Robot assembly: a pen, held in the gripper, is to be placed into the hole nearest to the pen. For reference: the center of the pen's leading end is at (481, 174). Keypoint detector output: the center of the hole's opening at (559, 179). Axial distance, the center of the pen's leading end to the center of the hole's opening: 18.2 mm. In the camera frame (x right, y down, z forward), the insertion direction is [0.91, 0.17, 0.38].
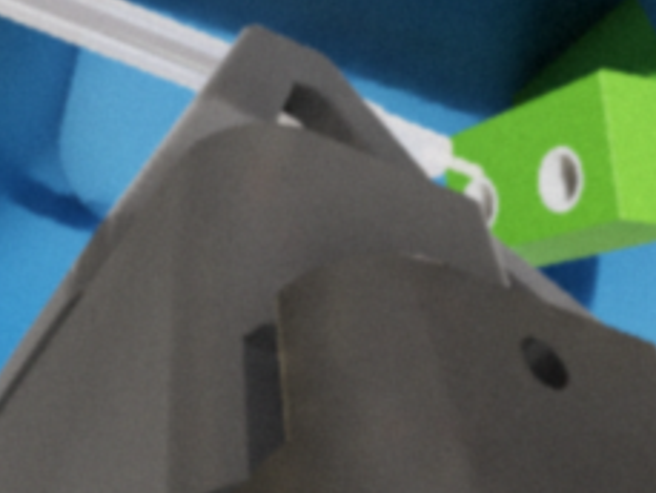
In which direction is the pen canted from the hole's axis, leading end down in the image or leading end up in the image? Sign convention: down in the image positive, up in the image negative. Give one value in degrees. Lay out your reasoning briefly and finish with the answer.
Leading end at (481, 174)
50 mm back along its center line: (216, 68)
If it were straight, that would be at (198, 138)
The difference has a component of 71.8 px up in the image
At about 6.87 px/mm, that's 71.8 / 6.87 = 10.5 mm
Its back end leans asin(10.5 / 50) = 12° that way, so its leading end points down in the image
=> 12
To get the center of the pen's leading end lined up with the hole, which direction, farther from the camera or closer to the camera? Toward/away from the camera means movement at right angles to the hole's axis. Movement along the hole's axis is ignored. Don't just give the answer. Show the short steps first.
Leading end at (481, 174), hole at (559, 179)
Gap along the axis ≈ 18.2 mm
Pushed straight in, it lands at (568, 185)
Its miss has a component of 9.2 px closer to the camera
Scale that way ≈ 3.93 px/mm
Offset = 9.2 / 3.93 = 2.3 mm
=> farther
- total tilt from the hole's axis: 12°
